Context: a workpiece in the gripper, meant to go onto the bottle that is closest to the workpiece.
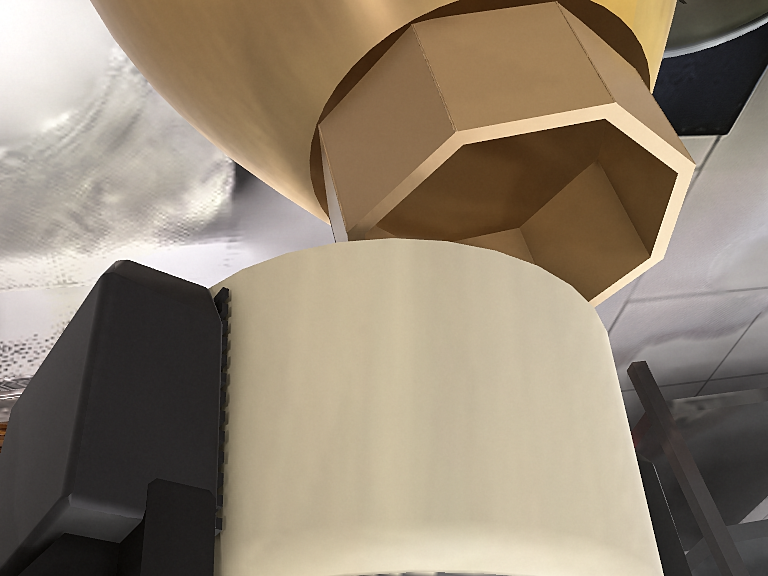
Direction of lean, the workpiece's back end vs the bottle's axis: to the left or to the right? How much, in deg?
10° left

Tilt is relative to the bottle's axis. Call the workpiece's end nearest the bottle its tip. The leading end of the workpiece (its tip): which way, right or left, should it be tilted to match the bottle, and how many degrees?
Left, 10°

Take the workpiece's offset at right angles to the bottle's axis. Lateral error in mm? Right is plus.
-14.2 mm

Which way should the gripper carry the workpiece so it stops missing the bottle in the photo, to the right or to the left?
It should carry it to the right.

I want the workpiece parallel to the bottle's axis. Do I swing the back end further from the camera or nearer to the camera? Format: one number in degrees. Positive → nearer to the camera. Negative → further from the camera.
-3

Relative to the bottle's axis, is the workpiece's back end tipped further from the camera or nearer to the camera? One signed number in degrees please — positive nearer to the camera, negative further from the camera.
3

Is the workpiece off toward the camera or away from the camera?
away from the camera
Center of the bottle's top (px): (518, 247)
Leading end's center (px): (384, 371)
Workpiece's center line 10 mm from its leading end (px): (389, 481)
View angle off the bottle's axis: 54°
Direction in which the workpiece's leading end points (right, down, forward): [-0.04, -0.79, 0.62]
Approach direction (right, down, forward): [-0.22, -0.77, 0.60]
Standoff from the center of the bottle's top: 6.5 mm
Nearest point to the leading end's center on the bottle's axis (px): (543, 306)
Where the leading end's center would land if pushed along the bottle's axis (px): (368, 311)
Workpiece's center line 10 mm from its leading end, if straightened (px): (412, 478)
